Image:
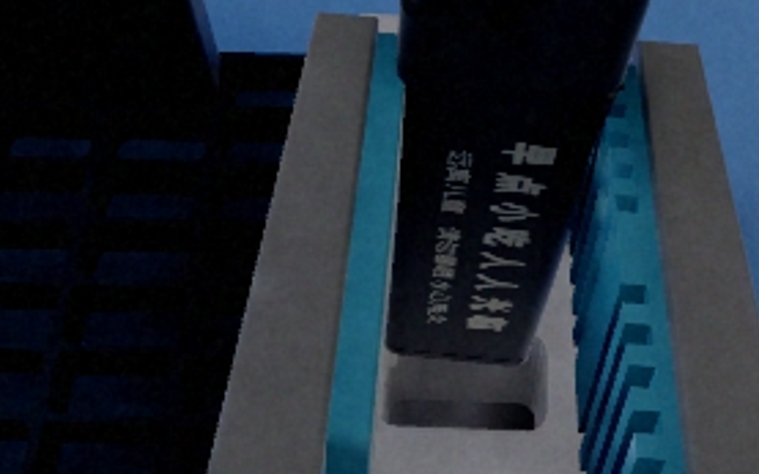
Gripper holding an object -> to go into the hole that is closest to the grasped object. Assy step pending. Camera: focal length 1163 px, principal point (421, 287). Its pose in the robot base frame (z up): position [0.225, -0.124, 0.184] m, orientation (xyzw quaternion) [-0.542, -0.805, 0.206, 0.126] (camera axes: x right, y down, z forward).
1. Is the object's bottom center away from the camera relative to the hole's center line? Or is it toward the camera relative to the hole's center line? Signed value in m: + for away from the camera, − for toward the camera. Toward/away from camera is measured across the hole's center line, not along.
+0.0027

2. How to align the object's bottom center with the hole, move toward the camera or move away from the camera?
Toward

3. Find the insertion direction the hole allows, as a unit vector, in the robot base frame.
[0.00, 0.00, -1.00]

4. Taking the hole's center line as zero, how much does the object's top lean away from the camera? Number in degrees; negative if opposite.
-1.4

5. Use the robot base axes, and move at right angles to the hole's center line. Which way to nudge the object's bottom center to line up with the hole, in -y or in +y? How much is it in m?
+y, 0.0018 m

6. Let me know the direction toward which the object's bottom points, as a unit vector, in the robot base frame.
[0.00, -0.08, -1.00]

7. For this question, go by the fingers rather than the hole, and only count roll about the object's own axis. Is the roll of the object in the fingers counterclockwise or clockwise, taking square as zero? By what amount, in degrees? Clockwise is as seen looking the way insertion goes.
Clockwise, 1.4°

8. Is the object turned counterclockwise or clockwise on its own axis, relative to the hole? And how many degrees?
Clockwise, 2.4°

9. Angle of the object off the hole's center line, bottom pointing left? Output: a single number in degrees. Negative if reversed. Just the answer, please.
+4.3

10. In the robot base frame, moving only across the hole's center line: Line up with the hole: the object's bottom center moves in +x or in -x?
+x
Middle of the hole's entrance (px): (462, 378)
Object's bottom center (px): (456, 327)
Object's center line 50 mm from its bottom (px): (496, 117)
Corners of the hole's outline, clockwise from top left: (381, 328), (547, 334), (547, 432), (374, 425)
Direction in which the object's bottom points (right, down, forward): [-0.05, 0.44, 0.89]
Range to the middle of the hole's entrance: 16.9 cm
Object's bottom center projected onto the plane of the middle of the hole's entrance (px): (456, 361)
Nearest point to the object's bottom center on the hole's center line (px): (463, 344)
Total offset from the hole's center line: 0.0028 m
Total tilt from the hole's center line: 4.5°
